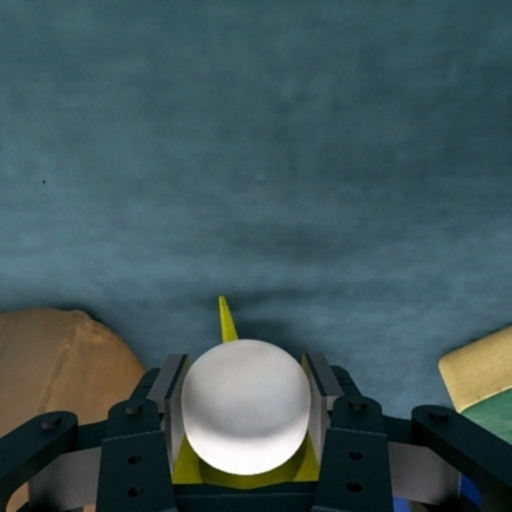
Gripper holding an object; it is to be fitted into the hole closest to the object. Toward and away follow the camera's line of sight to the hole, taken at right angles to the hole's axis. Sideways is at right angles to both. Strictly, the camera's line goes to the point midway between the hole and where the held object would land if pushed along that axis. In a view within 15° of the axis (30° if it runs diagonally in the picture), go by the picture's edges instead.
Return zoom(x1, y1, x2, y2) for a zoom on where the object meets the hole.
zoom(100, 262, 350, 512)
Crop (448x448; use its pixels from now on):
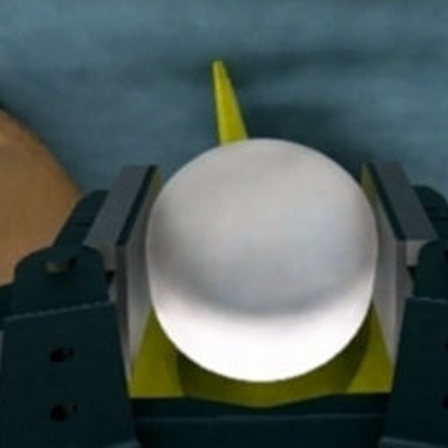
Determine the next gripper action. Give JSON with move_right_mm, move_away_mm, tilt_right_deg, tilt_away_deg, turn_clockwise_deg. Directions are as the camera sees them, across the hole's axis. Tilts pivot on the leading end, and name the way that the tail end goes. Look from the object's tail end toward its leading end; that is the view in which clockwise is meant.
{"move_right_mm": -3.6, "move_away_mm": -0.8, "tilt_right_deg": -14, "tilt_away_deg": 2, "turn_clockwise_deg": 0}
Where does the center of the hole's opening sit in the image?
(265, 318)
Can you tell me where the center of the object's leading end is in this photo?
(261, 269)
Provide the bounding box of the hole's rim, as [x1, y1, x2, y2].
[163, 222, 371, 436]
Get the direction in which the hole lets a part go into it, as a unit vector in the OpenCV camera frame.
[0.21, 0.72, 0.66]
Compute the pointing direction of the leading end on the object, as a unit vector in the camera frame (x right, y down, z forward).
[-0.02, 0.78, 0.62]
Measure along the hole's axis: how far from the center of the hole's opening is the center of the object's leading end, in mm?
15.5 mm
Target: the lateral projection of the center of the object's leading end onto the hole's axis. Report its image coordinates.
(246, 282)
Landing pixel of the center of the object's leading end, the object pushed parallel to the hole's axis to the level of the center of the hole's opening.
(279, 306)
